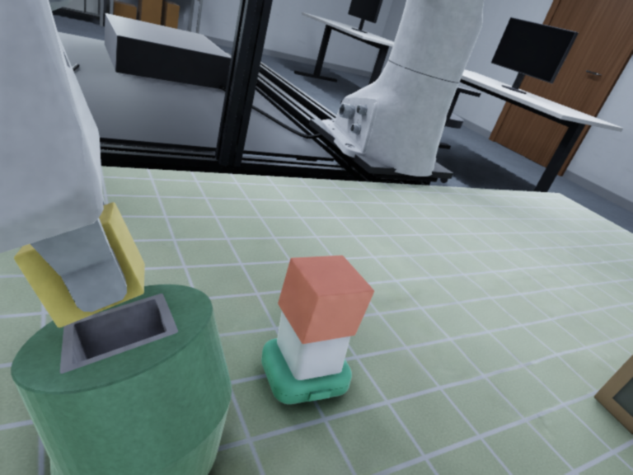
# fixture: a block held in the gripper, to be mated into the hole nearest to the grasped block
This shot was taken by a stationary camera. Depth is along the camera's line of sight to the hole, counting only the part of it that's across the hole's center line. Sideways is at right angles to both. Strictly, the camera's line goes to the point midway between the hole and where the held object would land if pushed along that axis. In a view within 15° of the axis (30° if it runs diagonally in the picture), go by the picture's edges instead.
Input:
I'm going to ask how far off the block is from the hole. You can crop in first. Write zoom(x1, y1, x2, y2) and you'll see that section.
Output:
zoom(0, 230, 180, 410)
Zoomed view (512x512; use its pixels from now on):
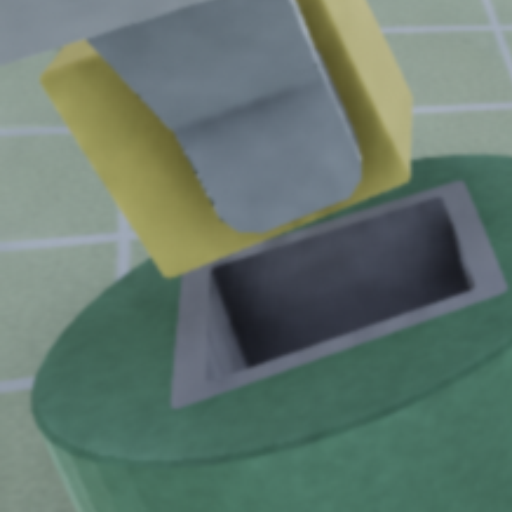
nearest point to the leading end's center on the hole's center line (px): (312,204)
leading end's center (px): (302,181)
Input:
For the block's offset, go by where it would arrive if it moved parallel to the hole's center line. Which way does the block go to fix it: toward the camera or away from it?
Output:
Toward the camera, 9.8 mm.
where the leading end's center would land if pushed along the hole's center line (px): (326,252)
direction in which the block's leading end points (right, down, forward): [0.27, 0.88, 0.40]
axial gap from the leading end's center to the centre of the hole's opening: 12.8 mm
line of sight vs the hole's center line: 64 degrees
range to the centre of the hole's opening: 21.0 cm
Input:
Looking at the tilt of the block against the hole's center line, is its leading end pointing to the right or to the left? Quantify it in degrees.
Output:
right, 9 degrees
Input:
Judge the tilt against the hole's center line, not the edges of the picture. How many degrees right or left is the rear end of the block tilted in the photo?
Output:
9° left.
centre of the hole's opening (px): (337,278)
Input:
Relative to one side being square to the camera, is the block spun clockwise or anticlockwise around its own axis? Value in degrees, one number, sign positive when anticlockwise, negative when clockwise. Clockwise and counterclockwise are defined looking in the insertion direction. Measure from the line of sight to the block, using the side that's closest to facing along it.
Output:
-15
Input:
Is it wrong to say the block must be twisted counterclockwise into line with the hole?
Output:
No
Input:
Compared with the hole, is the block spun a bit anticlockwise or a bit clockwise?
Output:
clockwise
